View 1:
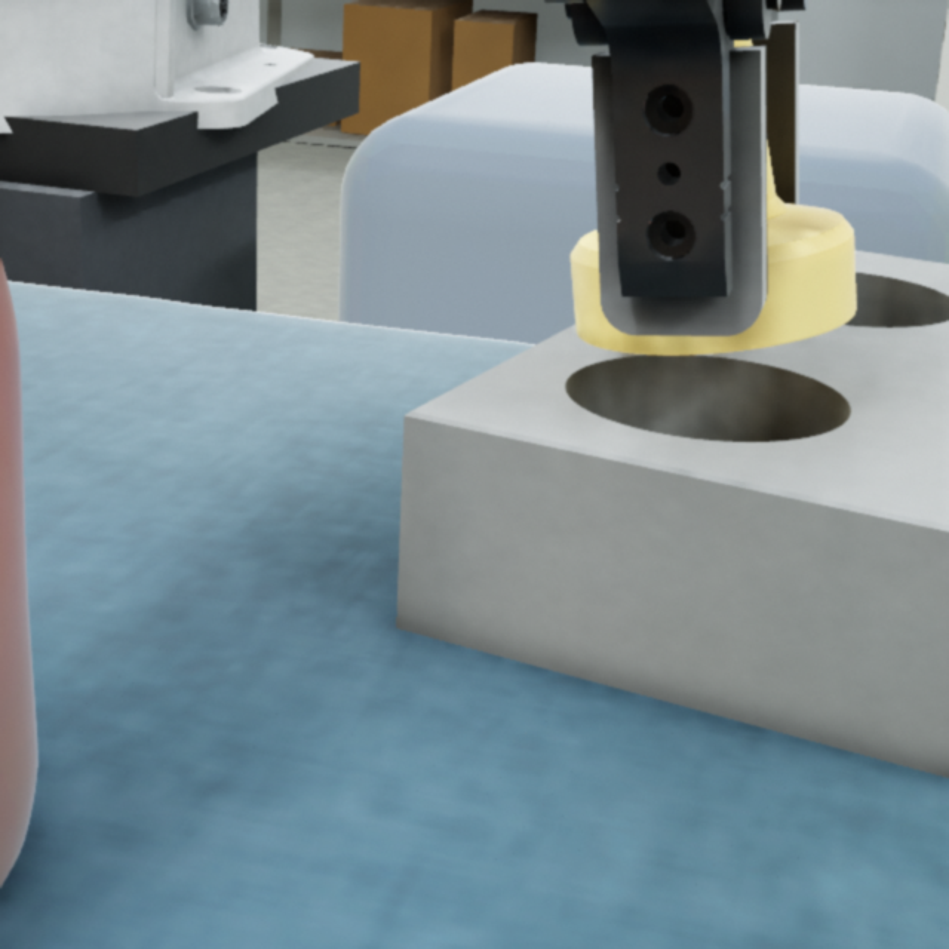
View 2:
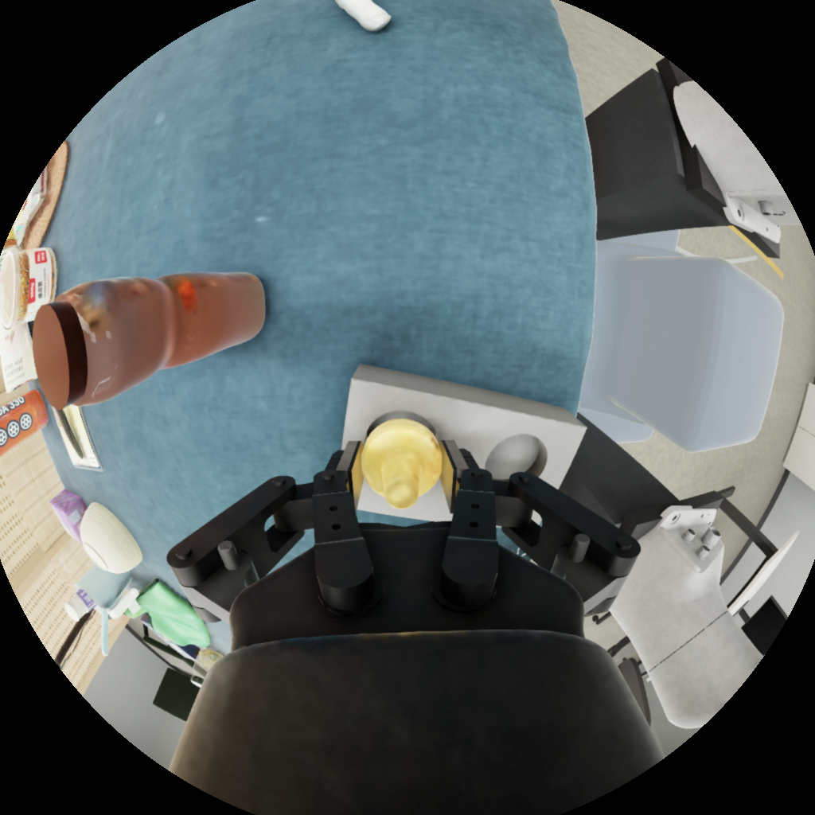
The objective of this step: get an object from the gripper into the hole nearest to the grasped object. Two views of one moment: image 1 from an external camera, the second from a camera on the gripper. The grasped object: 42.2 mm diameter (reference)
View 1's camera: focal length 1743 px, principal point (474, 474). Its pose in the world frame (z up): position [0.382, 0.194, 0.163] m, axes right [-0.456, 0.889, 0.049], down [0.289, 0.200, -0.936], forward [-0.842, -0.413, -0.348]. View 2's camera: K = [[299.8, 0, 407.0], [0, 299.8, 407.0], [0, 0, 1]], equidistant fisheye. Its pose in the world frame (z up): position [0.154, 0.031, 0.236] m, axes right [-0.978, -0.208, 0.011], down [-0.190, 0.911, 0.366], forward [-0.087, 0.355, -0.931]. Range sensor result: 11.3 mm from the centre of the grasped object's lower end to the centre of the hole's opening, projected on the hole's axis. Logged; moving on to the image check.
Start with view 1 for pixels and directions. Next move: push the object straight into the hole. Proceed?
No. Tilt the object's rear end 11° to the right, pivoting on its leading end. Then push it straight in.
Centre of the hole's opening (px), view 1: (707, 395)
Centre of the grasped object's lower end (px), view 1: (715, 323)
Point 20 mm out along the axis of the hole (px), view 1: (720, 267)
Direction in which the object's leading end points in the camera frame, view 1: [0.13, 0.95, 0.29]
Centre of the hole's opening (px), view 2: (400, 445)
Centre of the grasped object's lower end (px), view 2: (401, 455)
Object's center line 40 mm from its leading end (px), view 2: (402, 487)
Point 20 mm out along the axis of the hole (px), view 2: (400, 463)
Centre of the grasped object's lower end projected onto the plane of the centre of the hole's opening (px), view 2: (401, 445)
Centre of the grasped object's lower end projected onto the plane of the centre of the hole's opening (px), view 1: (708, 394)
